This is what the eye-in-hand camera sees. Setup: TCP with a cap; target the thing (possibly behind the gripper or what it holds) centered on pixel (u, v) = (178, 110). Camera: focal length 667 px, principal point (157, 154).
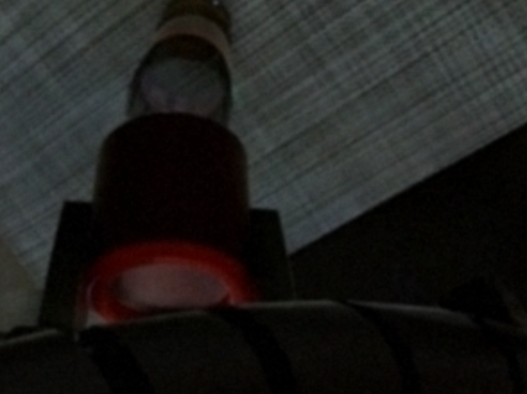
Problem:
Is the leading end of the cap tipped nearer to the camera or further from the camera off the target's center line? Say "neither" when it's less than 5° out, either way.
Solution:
Nearer
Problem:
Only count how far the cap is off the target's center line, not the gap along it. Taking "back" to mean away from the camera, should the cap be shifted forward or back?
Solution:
forward
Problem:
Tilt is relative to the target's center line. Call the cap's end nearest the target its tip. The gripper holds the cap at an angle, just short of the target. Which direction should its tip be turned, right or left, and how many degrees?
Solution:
Right, 6.7 degrees
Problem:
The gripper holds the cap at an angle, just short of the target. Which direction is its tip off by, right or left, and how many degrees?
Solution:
Left, 6.7 degrees
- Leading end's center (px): (172, 165)
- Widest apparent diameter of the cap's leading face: 151 px
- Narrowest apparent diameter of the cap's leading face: 101 px
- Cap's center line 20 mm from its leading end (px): (171, 230)
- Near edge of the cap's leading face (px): (186, 111)
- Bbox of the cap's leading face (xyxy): [96, 111, 247, 212]
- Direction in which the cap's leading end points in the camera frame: [0.02, -0.74, 0.67]
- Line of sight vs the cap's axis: 48.9°
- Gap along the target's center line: 38.3 mm
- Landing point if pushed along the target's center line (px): (180, 117)
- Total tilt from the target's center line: 26.0°
